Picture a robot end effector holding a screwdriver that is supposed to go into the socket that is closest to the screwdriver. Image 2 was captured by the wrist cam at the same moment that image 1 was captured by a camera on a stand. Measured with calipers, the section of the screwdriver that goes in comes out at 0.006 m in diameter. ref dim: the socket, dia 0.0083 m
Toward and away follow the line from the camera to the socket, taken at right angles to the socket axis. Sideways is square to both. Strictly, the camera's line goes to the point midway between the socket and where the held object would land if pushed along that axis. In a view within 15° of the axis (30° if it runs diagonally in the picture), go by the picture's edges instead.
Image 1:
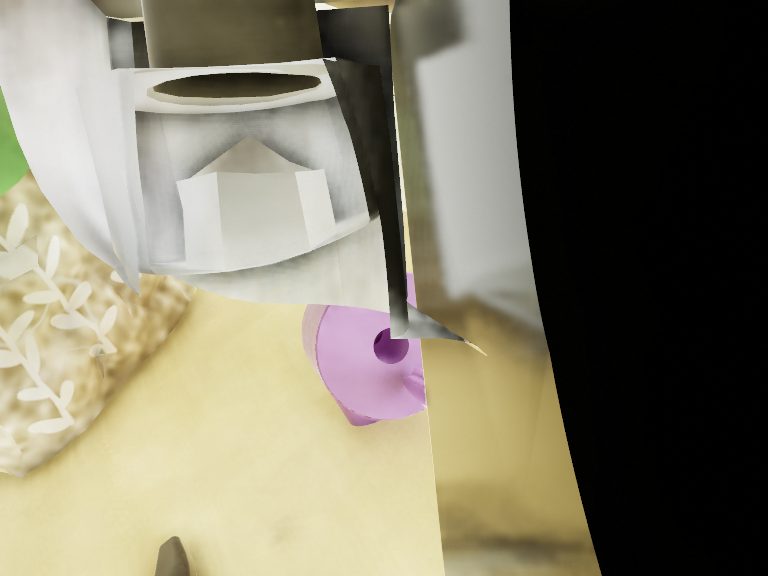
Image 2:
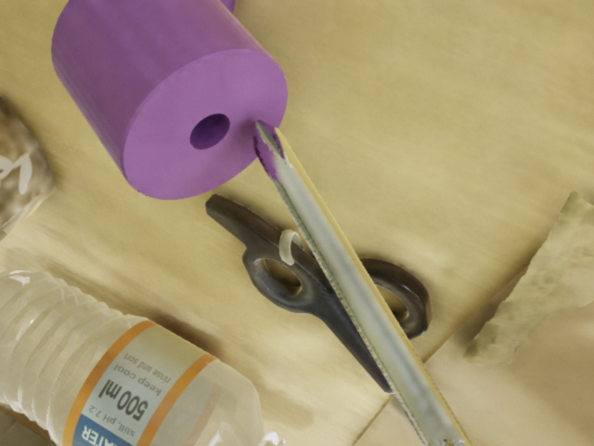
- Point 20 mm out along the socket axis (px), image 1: (415, 360)
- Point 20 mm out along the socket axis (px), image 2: (270, 208)
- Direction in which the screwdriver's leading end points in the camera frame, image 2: [-0.45, -0.77, 0.45]
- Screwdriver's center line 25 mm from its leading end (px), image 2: (319, 229)
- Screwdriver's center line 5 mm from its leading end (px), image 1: (416, 381)
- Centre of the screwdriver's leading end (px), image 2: (256, 123)
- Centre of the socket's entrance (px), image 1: (391, 345)
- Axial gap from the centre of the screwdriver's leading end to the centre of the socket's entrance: 2.2 mm
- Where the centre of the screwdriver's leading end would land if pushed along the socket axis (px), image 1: (410, 377)
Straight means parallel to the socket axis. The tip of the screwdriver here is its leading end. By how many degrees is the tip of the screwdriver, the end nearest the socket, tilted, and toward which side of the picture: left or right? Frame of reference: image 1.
6.1° to the right
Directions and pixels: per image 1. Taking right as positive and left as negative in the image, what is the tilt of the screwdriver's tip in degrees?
6.1°
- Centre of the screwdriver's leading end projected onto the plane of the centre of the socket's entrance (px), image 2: (250, 116)
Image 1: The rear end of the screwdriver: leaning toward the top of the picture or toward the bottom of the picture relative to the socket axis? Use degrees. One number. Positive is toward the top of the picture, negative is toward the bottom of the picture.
4.7
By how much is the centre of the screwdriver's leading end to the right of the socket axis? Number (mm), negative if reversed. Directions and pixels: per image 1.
4.5
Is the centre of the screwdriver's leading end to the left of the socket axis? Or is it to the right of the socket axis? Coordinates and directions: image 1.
Right
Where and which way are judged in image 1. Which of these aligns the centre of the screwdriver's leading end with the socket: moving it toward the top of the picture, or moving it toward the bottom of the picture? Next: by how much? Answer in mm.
Up, 7.4 mm
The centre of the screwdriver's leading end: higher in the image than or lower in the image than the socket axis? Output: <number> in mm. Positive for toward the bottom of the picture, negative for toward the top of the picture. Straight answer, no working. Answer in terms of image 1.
7.4
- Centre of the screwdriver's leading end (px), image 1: (412, 379)
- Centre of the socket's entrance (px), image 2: (210, 131)
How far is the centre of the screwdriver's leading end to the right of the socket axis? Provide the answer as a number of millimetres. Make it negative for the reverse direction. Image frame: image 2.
7.5
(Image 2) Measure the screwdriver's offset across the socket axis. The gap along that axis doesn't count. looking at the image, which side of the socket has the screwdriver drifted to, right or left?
right
